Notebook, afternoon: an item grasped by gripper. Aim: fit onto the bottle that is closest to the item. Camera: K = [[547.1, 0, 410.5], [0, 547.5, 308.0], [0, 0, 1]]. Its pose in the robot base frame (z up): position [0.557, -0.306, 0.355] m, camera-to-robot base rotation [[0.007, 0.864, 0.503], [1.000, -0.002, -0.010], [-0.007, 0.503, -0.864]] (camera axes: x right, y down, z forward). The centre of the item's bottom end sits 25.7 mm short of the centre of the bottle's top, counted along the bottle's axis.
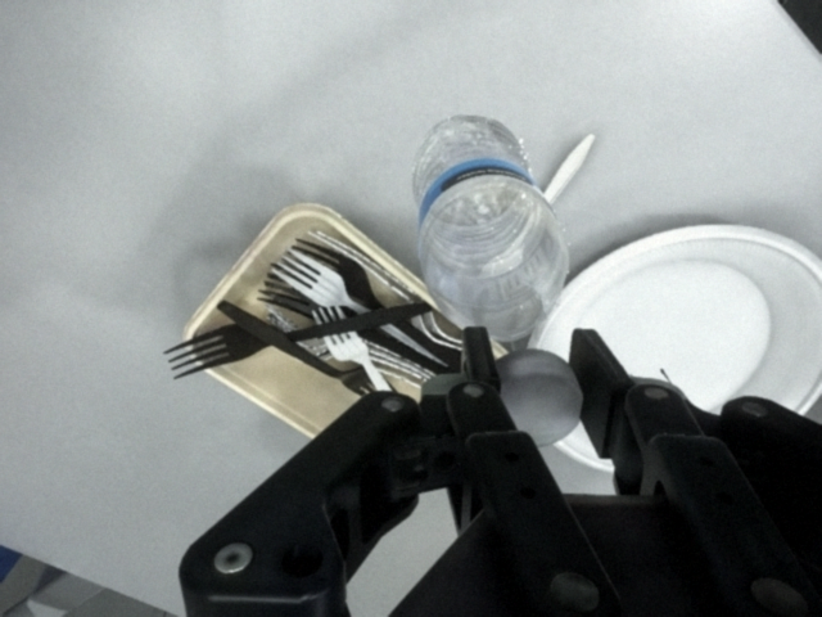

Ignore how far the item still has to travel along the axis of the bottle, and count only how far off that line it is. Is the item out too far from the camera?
Yes
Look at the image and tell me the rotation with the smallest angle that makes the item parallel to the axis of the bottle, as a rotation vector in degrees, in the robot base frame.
[0, -1, 0]
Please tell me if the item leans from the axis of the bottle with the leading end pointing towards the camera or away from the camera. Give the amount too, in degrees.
1° towards
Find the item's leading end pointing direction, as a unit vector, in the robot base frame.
[-0.01, -0.01, -1.00]
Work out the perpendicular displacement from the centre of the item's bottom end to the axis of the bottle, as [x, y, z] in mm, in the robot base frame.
[-6.1, -1.3, 0.0]
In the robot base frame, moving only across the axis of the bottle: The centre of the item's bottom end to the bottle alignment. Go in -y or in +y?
-y
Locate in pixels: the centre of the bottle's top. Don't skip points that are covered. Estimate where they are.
[510, 325]
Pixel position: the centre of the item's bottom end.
[526, 386]
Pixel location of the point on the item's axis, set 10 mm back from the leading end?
[532, 408]
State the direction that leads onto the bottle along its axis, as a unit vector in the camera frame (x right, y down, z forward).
[0.01, -0.50, 0.86]
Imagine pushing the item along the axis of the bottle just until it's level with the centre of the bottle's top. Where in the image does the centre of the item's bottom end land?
[513, 340]
